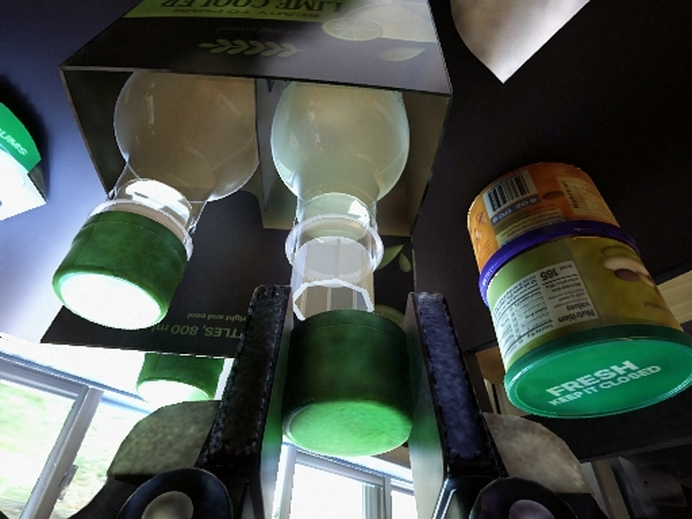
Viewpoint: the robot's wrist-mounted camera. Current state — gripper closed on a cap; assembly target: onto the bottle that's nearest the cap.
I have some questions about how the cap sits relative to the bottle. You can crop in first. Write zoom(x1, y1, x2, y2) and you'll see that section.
zoom(200, 170, 510, 480)
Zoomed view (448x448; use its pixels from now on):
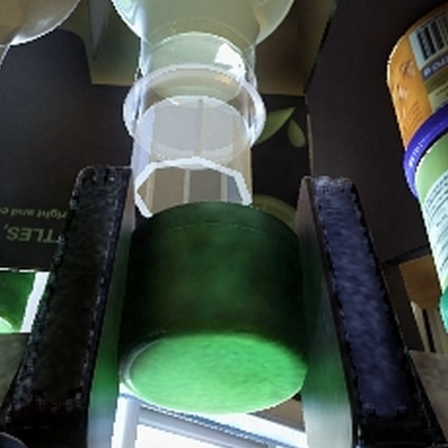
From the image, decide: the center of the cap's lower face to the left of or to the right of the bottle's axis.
Right
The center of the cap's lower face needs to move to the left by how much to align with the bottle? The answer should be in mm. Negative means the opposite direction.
4
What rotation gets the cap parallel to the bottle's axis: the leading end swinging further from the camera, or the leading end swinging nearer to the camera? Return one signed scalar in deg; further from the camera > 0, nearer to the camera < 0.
-6
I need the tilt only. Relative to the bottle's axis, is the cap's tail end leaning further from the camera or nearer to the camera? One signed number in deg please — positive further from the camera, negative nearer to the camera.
-6
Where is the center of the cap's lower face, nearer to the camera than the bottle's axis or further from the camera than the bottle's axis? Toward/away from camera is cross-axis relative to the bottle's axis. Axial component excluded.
Nearer
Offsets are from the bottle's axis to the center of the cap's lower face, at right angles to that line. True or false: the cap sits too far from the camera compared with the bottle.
False
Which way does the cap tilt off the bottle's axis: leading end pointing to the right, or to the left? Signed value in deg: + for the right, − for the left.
0
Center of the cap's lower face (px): (213,258)
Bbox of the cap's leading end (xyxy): [124, 200, 302, 306]
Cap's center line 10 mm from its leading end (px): (213,321)
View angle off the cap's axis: 55°
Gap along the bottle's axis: 14 mm
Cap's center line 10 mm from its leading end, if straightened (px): (212,325)
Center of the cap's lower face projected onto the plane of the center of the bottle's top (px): (215,178)
